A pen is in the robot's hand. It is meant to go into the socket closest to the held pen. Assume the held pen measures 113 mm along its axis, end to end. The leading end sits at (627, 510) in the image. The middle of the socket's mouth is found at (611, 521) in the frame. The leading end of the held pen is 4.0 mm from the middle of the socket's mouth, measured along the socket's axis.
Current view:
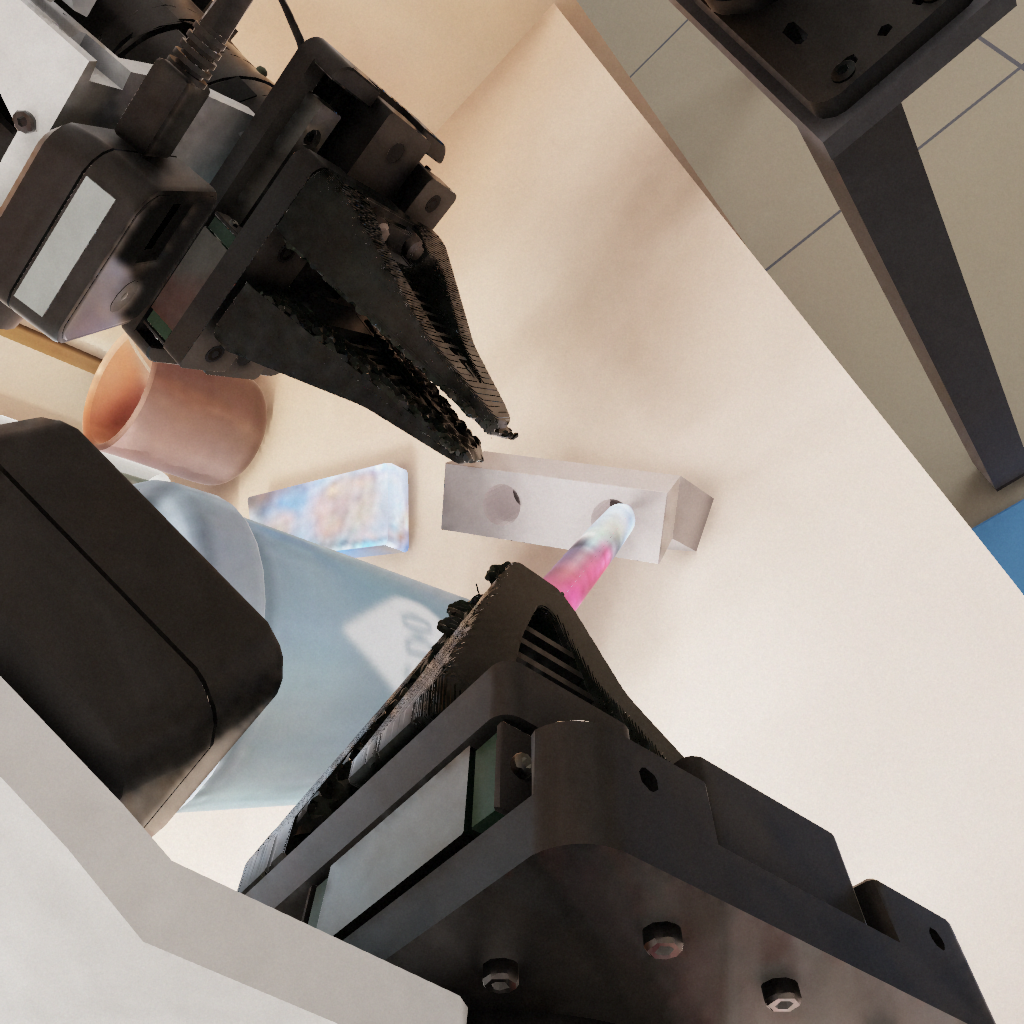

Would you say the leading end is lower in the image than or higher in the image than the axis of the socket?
Higher

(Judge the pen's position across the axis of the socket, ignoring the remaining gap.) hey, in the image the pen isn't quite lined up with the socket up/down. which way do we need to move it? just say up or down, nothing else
down

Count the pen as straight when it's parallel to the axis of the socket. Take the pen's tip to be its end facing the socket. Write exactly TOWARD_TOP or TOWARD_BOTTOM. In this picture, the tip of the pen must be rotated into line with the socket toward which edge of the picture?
TOWARD_BOTTOM

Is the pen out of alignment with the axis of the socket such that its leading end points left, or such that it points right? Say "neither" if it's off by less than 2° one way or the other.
Right

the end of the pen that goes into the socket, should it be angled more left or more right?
left
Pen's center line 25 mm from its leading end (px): (609, 532)
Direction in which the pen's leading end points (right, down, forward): [0.36, -0.28, 0.89]
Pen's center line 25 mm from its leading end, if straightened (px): (614, 524)
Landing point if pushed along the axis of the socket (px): (629, 508)
